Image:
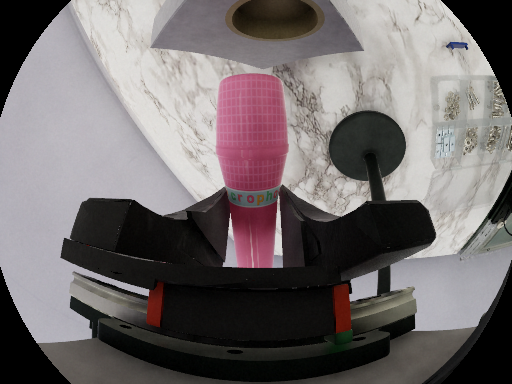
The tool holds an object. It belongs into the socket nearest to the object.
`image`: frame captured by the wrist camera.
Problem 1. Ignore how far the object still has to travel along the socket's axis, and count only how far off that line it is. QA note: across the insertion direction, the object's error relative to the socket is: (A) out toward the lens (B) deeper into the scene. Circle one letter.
B

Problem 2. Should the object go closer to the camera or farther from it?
Closer

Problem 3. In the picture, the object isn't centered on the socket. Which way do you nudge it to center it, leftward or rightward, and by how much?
Rightward, 15 mm

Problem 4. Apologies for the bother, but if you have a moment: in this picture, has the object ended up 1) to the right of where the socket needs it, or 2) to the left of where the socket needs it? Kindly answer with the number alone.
2

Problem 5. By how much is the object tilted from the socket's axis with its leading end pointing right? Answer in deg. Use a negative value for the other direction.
0

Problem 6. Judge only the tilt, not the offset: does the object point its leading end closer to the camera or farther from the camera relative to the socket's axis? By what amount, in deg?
Closer, 4 degrees

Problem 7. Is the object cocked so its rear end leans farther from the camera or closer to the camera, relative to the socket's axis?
Farther
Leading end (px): (250, 79)
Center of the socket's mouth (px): (275, 21)
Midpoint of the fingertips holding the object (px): (254, 181)
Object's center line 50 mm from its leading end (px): (252, 154)
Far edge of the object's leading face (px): (252, 84)
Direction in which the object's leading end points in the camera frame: [-0.02, -0.92, -0.38]
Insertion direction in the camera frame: [-0.02, -0.95, -0.31]
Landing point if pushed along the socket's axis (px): (250, 44)
